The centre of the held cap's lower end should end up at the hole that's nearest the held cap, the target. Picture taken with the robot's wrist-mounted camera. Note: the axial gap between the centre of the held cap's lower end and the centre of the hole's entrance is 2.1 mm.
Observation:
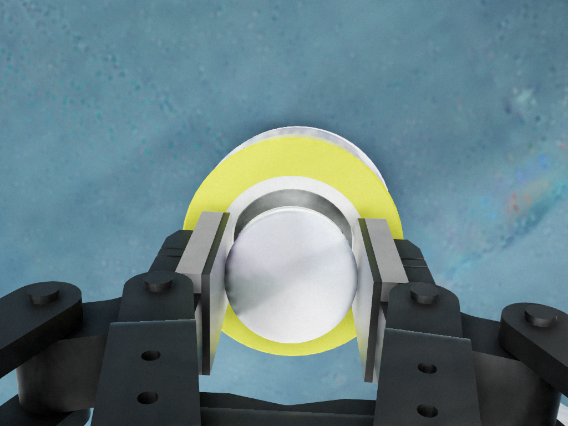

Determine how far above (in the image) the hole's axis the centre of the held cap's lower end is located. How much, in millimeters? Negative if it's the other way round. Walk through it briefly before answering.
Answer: Leading end at (291, 264), hole at (291, 250)
Gap along the axis ≈ 2.1 mm
Pushed straight in, it lands at (291, 262)
Its miss has a component of 12.6 px toward the bottom of the picture
Scale that way ≈ 3.87 px/mm
Offset = 12.6 / 3.87 = 3.3 mm
Final answer: -3.3
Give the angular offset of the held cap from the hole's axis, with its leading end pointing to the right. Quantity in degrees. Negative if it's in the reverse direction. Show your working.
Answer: Leading end at (291, 264)
10 mm back along its center line: (291, 271)
If it were straight, that would be at (290, 274)
The difference has a component of 0.3 px to the right
At about 4.25 px/mm, that's 0.3 / 4.25 = 0.1 mm
Its rear end leans asin(0.1 / 10) = 1° that way, so its leading end points to the left
Final answer: -1
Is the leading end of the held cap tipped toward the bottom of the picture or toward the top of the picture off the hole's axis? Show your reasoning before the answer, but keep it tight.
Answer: Leading end at (291, 264)
10 mm back along its center line: (291, 271)
If it were straight, that would be at (290, 274)
The difference has a component of 2.9 px toward the top of the picture
At about 4.15 px/mm, that's 2.9 / 4.15 = 0.7 mm
Its rear end leans asin(0.7 / 10) = 4° that way, so its leading end points toward the bottom of the picture
Final answer: Down
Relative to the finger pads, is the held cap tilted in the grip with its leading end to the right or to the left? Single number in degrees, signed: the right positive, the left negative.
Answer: 1
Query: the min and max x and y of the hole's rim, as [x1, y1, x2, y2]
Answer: [228, 188, 355, 310]
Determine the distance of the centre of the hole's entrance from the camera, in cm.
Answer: 16.6 cm
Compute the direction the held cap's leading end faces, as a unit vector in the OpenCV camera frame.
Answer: [0.02, -0.08, 1.00]
